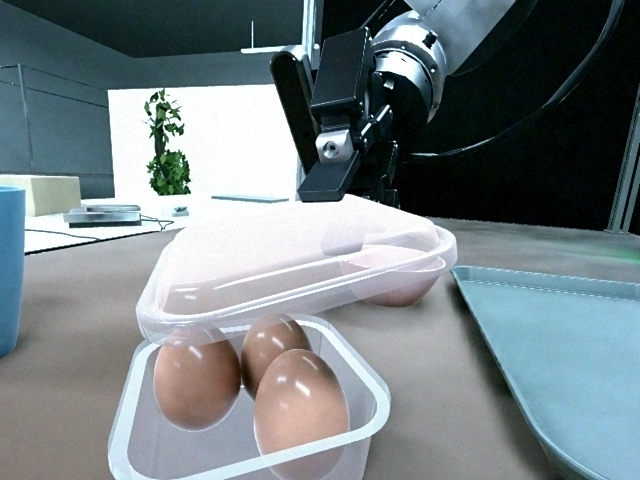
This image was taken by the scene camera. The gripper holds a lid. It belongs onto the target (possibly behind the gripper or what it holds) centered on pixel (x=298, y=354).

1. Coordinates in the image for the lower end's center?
[291, 252]
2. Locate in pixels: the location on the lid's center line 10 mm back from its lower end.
[287, 229]
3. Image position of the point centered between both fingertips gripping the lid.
[330, 223]
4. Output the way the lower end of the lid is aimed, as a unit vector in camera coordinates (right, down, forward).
[0.14, 0.94, 0.31]
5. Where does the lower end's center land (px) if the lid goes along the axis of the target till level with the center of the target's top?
[288, 350]
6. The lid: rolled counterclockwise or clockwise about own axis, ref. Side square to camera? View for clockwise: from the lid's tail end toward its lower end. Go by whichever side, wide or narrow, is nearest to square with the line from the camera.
Counterclockwise
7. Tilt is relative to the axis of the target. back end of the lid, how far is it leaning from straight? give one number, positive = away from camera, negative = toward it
-7°
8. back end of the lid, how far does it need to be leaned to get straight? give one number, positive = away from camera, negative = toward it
+7°
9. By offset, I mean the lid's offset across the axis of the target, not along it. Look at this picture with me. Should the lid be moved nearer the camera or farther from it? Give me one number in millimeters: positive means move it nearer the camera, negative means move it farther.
+3.0 mm
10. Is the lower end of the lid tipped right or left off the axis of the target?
Right
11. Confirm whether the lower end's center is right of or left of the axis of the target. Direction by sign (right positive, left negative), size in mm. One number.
-4.6
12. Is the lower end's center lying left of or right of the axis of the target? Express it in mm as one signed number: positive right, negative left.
-4.6
